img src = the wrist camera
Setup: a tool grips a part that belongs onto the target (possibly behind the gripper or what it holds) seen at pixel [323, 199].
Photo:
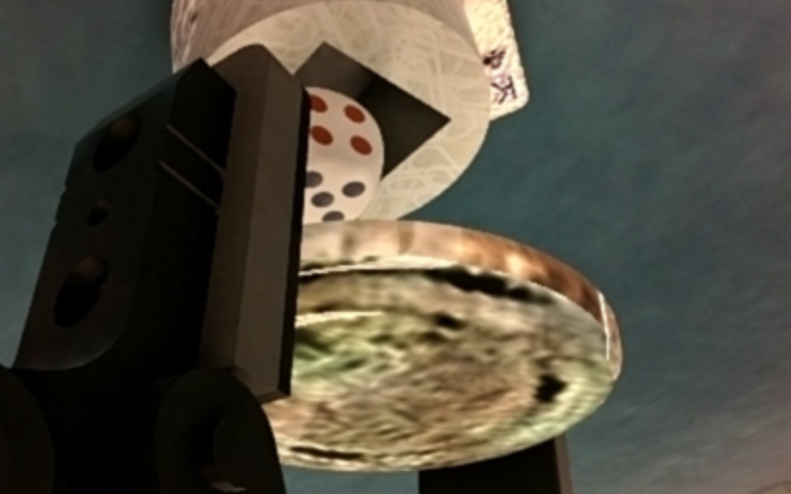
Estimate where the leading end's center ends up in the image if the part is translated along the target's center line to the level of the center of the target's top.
(331, 150)

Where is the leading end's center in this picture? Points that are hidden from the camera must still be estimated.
(369, 365)

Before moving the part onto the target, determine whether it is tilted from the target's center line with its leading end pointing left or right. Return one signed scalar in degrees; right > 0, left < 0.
9

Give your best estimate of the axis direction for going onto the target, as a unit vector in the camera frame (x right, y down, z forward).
[-0.13, -0.85, 0.51]

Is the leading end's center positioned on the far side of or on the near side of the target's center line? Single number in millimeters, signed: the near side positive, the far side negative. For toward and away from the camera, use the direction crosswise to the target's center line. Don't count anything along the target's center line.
11.0
